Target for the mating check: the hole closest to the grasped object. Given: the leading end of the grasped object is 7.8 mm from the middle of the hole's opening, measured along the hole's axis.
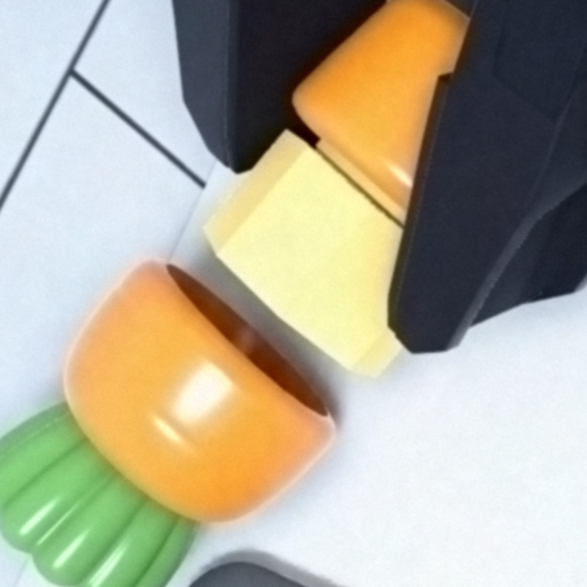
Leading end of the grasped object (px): [290, 303]
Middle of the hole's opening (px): [249, 341]
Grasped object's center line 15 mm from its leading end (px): [361, 222]
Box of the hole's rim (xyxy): [166, 264, 328, 417]
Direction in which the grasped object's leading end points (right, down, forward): [-0.66, 0.74, 0.14]
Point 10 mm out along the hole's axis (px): [298, 289]
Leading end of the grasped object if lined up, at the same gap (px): [287, 300]
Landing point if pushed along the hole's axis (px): [251, 344]
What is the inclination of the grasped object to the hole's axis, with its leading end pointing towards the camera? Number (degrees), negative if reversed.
-4
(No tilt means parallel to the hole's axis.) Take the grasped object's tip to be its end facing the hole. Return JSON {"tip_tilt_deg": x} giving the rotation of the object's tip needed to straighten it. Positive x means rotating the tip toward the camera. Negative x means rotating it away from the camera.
{"tip_tilt_deg": 4}
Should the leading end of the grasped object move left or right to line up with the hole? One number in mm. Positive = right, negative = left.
-1
